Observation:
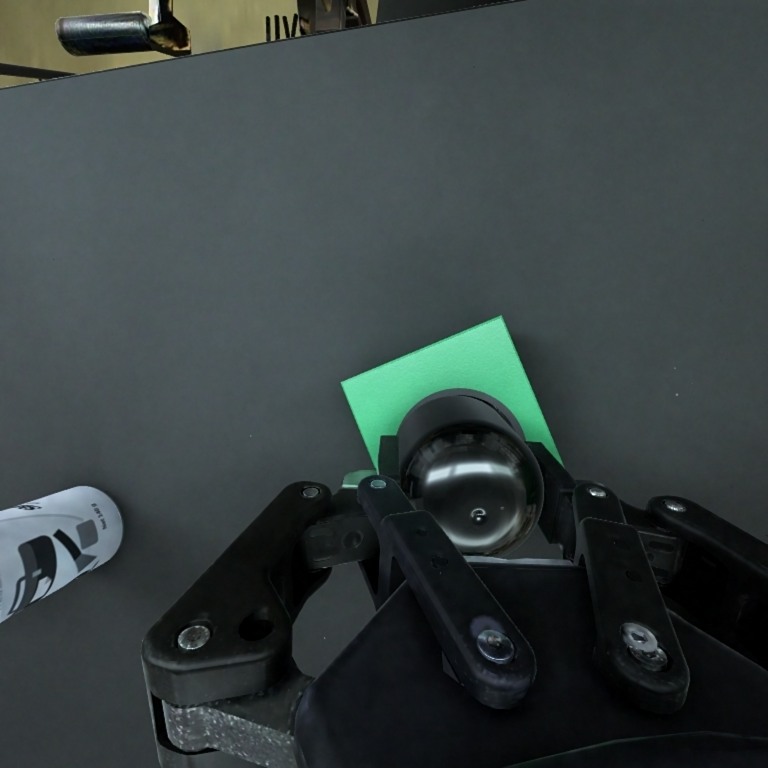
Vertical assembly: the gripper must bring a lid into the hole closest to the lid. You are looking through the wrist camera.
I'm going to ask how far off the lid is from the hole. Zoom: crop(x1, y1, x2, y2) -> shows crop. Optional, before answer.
crop(260, 330, 540, 610)
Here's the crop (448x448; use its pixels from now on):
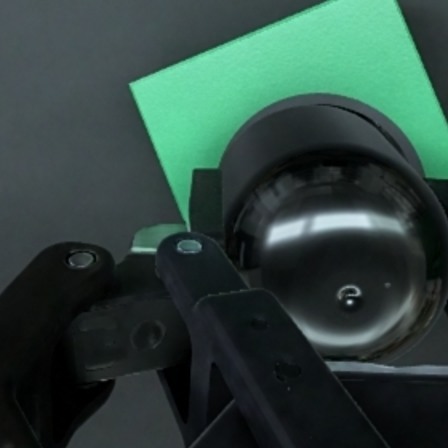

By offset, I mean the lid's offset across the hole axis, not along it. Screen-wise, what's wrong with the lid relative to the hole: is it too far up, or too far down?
It's too far up on the screen.

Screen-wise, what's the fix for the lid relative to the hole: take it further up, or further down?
Take it further down on the screen.

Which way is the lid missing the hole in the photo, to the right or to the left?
It's missing it to the left.

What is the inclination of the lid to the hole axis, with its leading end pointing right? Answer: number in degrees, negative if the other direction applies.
-8

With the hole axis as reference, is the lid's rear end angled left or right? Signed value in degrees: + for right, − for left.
8

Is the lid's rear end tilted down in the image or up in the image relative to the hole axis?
Down

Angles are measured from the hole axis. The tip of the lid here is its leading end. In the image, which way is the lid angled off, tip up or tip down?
Tip up
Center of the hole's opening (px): [318, 198]
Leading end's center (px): [308, 197]
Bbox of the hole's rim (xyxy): [225, 104, 415, 290]
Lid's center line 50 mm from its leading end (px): [347, 291]
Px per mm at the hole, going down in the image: 3.5
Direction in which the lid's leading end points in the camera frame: [0.01, -0.21, 0.98]

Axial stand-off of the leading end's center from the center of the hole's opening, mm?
Can't tell exactly from nearly end-on: probably 0 to 18 mm. A look from the side would help.
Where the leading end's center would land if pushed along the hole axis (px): [307, 193]
